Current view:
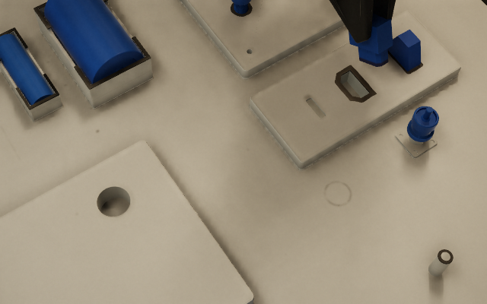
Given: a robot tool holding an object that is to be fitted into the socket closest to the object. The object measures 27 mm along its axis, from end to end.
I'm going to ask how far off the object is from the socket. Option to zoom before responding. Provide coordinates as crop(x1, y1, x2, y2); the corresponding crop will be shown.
crop(320, 20, 420, 120)
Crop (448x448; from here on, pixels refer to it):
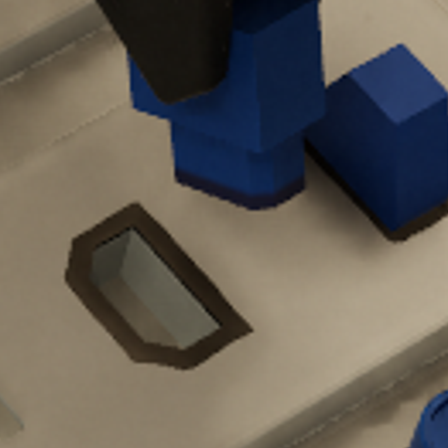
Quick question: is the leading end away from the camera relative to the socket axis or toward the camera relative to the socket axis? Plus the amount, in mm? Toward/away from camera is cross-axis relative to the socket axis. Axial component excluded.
10.8 mm away
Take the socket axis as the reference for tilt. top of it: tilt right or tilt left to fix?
right
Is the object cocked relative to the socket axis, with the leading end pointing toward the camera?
Yes
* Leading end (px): (234, 183)
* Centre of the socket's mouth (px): (148, 292)
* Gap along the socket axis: 12.6 mm
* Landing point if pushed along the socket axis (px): (215, 240)
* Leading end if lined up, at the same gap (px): (164, 236)
